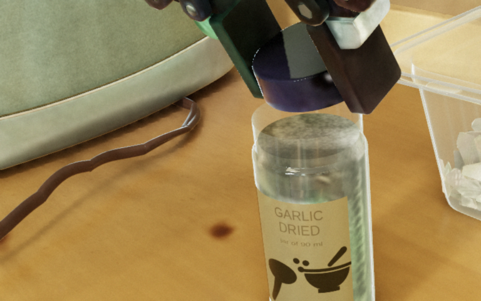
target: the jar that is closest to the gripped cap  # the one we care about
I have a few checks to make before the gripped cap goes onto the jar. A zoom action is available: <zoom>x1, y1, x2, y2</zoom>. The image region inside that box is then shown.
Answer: <zoom>180, 0, 420, 240</zoom>
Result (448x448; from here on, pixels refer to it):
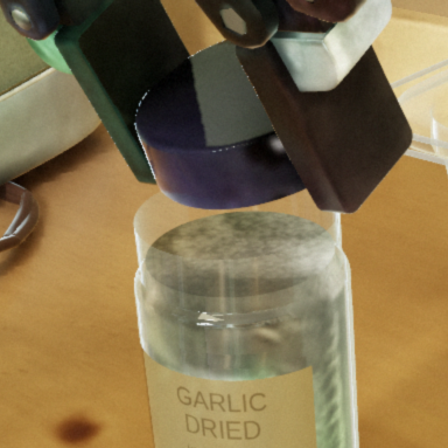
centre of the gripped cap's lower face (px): (265, 141)
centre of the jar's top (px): (239, 251)
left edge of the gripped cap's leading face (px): (155, 174)
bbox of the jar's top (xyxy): [145, 211, 334, 296]
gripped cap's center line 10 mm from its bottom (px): (250, 96)
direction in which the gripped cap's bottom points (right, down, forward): [0.34, 0.78, 0.52]
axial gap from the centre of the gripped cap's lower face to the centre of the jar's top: 19.2 mm
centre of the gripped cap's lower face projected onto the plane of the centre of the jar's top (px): (272, 231)
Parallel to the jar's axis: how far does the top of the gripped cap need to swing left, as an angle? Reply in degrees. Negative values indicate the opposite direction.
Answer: -13
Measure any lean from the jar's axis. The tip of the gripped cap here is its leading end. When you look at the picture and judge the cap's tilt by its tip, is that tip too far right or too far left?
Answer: The tip is too far right.
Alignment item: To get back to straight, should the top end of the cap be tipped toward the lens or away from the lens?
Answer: The top end should be tipped 7° away from the lens.
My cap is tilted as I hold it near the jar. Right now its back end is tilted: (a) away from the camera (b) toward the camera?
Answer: b
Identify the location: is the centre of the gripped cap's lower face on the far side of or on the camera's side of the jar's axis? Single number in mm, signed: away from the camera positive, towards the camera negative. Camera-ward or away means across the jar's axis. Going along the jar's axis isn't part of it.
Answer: 7.6
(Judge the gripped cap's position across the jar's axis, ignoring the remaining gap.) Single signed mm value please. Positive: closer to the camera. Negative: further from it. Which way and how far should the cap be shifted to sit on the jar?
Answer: 7.6
